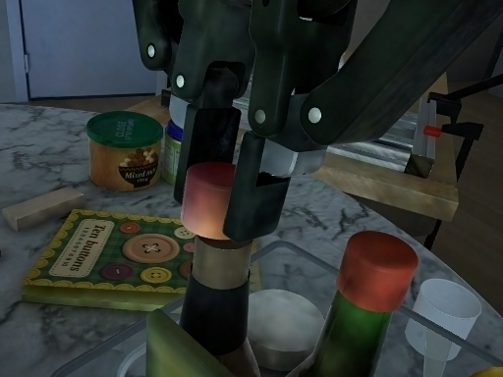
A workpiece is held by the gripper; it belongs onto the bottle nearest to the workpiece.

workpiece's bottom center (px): (215,222)
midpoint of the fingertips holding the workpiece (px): (222,217)
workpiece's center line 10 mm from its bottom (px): (219,197)
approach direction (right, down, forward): [-0.14, 0.87, 0.46]
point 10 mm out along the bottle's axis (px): (228,208)
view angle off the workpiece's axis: 63°
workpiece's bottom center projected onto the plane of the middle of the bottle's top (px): (214,229)
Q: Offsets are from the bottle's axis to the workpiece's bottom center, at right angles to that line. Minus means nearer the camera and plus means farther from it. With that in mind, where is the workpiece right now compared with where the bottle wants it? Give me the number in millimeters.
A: +1.2 mm
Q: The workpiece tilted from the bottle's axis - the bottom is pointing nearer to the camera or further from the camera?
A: nearer
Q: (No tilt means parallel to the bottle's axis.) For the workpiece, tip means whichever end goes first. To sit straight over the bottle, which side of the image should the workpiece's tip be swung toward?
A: Right
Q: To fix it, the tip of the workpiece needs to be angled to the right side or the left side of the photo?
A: It needs to be angled to the right side.
